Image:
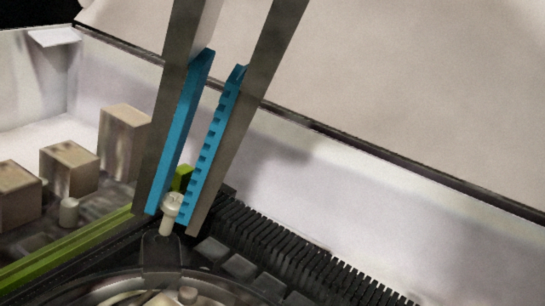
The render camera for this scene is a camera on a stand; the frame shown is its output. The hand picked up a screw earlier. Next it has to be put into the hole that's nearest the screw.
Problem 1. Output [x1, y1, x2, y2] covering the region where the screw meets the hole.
[130, 160, 230, 260]
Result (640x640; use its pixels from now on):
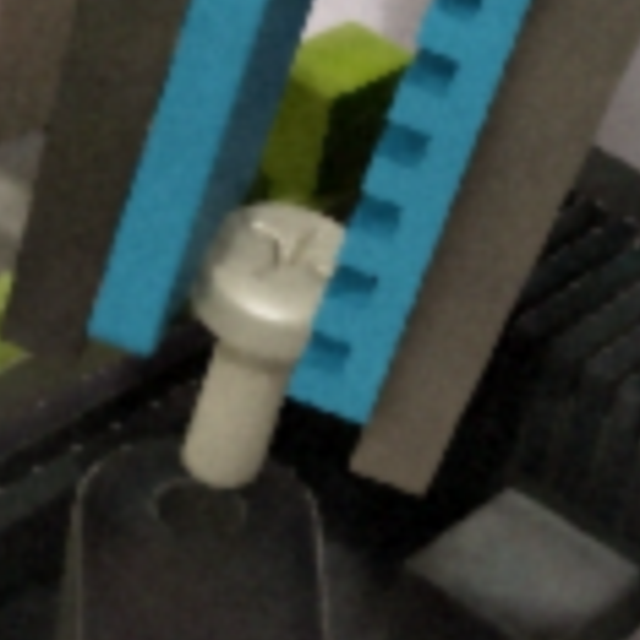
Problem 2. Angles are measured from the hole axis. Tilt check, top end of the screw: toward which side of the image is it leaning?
Right
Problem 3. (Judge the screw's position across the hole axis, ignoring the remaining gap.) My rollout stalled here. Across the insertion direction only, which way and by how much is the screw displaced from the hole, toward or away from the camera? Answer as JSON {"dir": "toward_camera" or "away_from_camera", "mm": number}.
{"dir": "away_from_camera", "mm": 1.8}
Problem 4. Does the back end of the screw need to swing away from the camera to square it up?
Yes
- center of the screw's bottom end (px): [220, 462]
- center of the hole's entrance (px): [198, 506]
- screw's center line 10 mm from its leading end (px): [265, 328]
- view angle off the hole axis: 50 degrees
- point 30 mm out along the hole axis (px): [289, 0]
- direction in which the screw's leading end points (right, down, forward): [-0.35, 0.76, 0.55]
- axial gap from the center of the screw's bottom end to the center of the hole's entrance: 1.5 mm
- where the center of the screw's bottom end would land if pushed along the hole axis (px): [216, 485]
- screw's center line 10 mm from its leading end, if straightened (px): [248, 305]
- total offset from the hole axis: 1.9 mm
